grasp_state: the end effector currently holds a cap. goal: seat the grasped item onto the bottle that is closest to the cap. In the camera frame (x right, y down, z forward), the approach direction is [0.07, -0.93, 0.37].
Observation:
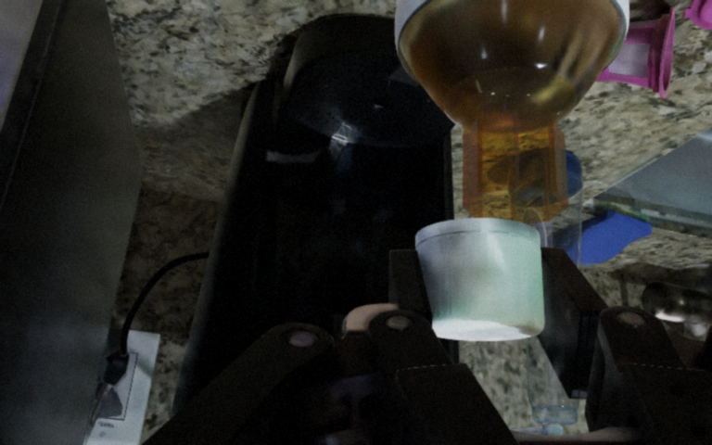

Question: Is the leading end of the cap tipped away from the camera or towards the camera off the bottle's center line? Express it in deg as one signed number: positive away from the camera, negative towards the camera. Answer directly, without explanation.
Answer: -3
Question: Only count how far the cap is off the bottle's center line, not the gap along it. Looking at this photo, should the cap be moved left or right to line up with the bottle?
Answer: It should be moved right.
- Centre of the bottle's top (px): (514, 207)
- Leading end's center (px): (476, 237)
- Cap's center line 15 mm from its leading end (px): (477, 293)
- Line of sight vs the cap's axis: 72 degrees
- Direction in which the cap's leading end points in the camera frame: [0.05, -0.94, 0.33]
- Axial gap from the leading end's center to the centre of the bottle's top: 8.2 mm
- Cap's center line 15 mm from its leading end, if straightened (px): (476, 293)
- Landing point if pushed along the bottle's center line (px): (476, 208)
